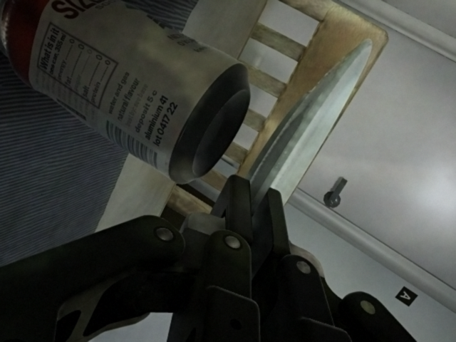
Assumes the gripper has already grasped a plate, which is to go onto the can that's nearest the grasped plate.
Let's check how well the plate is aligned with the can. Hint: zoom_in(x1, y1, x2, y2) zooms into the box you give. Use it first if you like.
zoom_in(140, 20, 390, 270)
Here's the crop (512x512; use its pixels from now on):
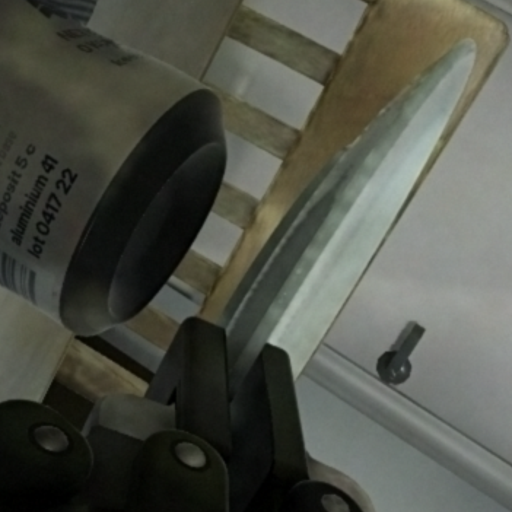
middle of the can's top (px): (165, 238)
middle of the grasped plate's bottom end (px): (267, 287)
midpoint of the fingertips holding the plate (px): (214, 377)
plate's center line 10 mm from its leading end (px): (303, 309)
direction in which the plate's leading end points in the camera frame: [-0.82, -0.53, 0.20]
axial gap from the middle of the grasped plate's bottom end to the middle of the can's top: 2.58 cm
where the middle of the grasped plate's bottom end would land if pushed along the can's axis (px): (180, 231)

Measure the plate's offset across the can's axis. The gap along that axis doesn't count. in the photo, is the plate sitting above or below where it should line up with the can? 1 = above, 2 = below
1

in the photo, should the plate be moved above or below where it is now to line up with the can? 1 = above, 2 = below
2

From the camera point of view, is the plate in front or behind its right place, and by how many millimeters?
Behind, 8.3 mm
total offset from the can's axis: 0.89 cm
